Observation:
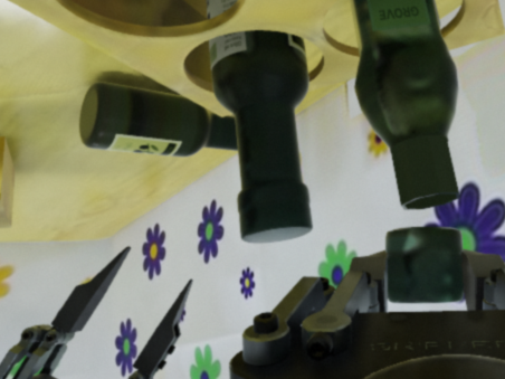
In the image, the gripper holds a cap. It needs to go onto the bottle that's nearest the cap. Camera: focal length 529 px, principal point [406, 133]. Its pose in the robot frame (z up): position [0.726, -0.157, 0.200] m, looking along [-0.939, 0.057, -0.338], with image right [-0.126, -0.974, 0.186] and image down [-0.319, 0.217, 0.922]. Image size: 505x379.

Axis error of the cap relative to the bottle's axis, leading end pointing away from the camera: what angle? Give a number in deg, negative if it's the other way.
-4
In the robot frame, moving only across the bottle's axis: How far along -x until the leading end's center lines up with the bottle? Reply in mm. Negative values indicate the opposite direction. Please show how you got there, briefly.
Move right ≈ 5.4 mm, along [-0.05, -1.00, 0.00]
Move farther from the camera ≈ -0.8 mm, along [-1.00, 0.05, 0.00]
x: 5.4 × -0.05 + -0.8 × -1.0 = 0.5 mm
=> -0.5
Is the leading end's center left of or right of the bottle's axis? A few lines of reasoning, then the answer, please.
Leading end at [423, 229], bottle at [431, 201]
Gap along the axis ≈ 10.8 mm
Pushed straight on, it lands at [418, 204]
Its miss has a component of 12.8 px left
Scale that way ≈ 2.37 px/mm
Offset = 12.8 / 2.37 = 5.4 mm
=> left
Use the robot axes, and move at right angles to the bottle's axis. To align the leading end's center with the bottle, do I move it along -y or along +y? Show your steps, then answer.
Move right ≈ 5.4 mm, along [-0.05, -1.00, 0.00]
Move farther from the camera ≈ -0.8 mm, along [-1.00, 0.05, 0.00]
y: 5.4 × -1.0 + -0.8 × 0.05 = -5.4 mm
=> -y
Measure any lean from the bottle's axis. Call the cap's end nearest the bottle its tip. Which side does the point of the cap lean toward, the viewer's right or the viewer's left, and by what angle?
The viewer's right, 10°
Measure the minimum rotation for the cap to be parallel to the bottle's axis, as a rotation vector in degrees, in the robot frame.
[10, 3, 0]
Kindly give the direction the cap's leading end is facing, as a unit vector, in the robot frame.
[0.06, -0.18, -0.98]
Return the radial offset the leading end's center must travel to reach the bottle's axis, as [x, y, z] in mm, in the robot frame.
[0.5, -5.4, 0.0]
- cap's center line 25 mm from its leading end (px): [425, 292]
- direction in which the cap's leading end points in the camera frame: [-0.02, -0.96, 0.27]
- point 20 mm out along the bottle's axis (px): [441, 248]
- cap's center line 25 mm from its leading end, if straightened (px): [436, 291]
